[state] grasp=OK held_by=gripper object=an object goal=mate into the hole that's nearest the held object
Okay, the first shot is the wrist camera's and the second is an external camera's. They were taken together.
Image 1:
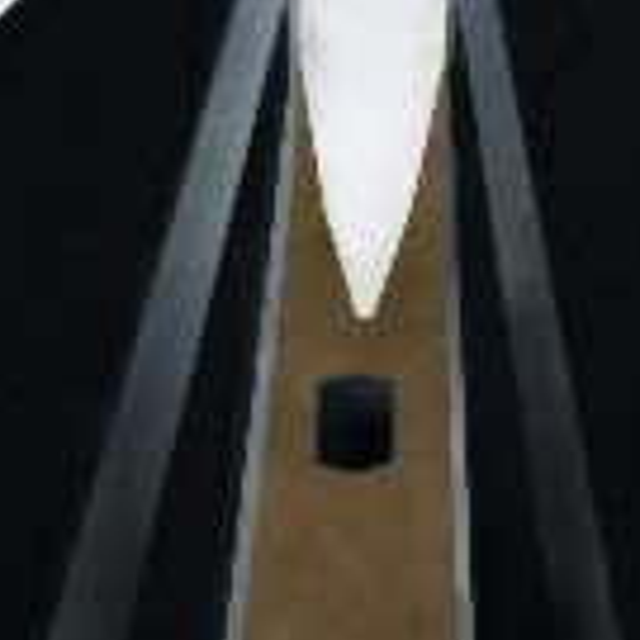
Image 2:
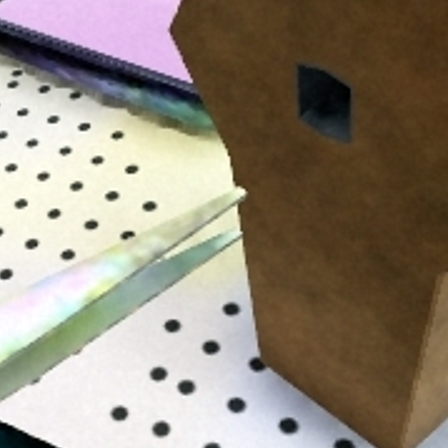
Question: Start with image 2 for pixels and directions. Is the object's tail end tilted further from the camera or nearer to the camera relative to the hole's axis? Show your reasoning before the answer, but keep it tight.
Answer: If it were straight, the object would be seen about 60° from end-on
It's seen about 53° from end-on
Its tail end leans 60 - 53 = 7° nearer to the camera, so its leading end points further from the camera
So: Nearer
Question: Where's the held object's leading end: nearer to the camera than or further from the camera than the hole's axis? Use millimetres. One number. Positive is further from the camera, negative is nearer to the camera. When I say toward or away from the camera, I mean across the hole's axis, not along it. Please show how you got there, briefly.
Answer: Image 2: leading end at (240,212), hole at (323,102)
Image 1: leading end at (365,278), hole at (355,422)
Let g be the gap along the axis, d the offset away from image 2's camera, and s the offset downward in image 2
s ≈ 4.3 mm
In image 2 it looks 13.4 mm out along the axis: 0.8 g + 0.61 d - 0.02 s = 13.4
In image 1 it looks 0.4 mm across the axis (right is positive): 0.61 d - 0.8 s = 0.4
Solving: g = 12.1 mm, d = 6.3 mm
So: 6.3
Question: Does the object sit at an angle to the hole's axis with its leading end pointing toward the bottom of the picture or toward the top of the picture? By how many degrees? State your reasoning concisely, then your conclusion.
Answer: Leading end at (240,212)
20 mm back along its center line: (96,293)
If it were straight, that would be at (98,316)
The difference has a component of 19.8 px toward the top of the picture
At about 10.23 px/mm, that's 19.8 / 10.23 = 1.9 mm
Its tail end leans asin(1.9 / 20) = 5° that way, so its leading end points toward the bottom of the picture
So: 5 deg down
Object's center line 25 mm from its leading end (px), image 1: (369,193)
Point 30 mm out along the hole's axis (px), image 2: (107,254)
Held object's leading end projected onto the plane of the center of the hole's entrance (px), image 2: (319,155)
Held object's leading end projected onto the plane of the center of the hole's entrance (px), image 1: (363,336)
